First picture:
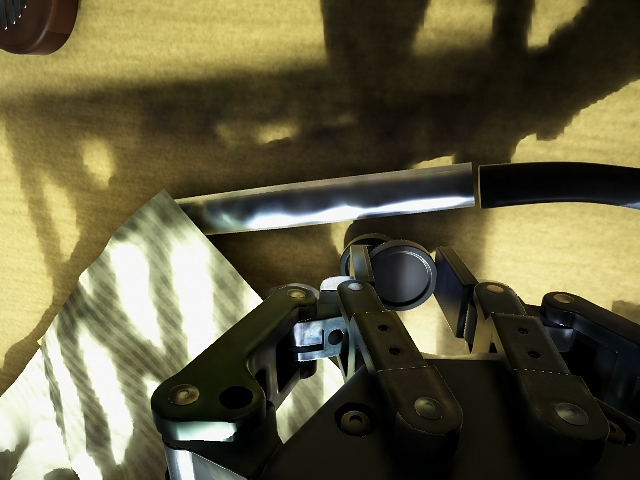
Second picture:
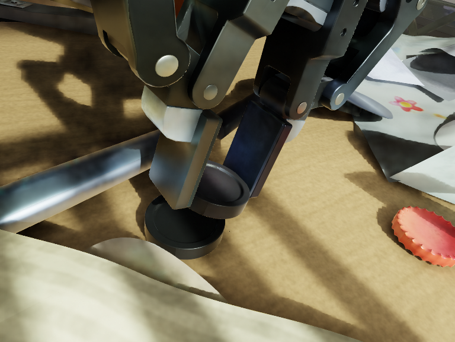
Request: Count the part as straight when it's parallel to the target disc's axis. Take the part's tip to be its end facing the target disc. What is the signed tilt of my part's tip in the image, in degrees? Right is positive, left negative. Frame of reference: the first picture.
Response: -14°

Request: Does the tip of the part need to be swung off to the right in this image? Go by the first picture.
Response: Yes.

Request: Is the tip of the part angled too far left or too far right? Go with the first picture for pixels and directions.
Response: Too far left

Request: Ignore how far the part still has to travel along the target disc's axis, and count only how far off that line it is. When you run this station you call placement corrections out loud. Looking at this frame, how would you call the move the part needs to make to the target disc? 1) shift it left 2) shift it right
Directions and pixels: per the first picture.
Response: 1

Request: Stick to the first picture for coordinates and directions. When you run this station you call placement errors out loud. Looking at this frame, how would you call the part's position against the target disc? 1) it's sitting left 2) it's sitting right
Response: 2

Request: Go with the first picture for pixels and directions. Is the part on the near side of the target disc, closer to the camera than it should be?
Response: Yes

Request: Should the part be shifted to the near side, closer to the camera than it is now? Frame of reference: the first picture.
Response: No
